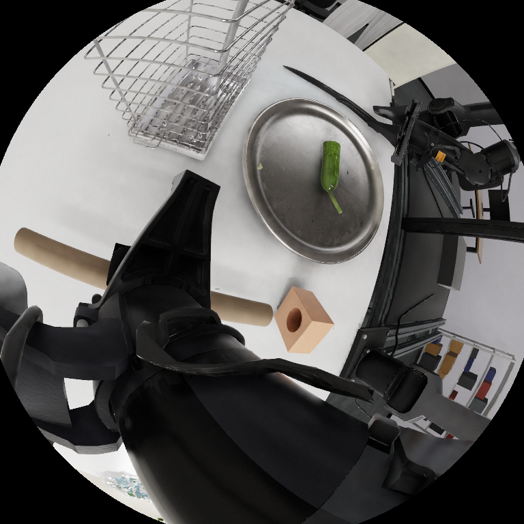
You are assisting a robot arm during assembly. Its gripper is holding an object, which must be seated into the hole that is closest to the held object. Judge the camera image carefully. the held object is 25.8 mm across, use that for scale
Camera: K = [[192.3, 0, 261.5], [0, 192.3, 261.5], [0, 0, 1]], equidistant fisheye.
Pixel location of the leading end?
[267, 315]
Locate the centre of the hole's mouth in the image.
[293, 320]
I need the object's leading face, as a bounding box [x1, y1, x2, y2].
[261, 304, 274, 326]
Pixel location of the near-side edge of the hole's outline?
[301, 321]
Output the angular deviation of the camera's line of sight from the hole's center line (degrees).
55°
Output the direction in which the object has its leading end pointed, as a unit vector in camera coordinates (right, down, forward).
[0.84, 0.28, 0.47]
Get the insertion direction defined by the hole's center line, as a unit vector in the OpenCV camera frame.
[0.88, 0.29, 0.37]
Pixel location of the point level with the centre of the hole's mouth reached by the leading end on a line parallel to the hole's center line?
[292, 320]
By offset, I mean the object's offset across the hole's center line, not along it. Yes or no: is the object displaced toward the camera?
No
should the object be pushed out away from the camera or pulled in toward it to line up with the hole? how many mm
pulled in toward the camera, 3.5 mm
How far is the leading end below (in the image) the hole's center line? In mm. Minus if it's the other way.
0.5
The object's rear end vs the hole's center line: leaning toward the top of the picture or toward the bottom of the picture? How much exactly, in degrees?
Down, 1°
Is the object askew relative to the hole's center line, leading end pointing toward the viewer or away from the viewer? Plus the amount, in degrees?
Away, 6°
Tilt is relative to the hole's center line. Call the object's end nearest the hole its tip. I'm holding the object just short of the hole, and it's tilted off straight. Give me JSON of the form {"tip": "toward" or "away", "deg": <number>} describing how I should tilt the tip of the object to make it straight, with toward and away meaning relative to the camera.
{"tip": "toward", "deg": 6}
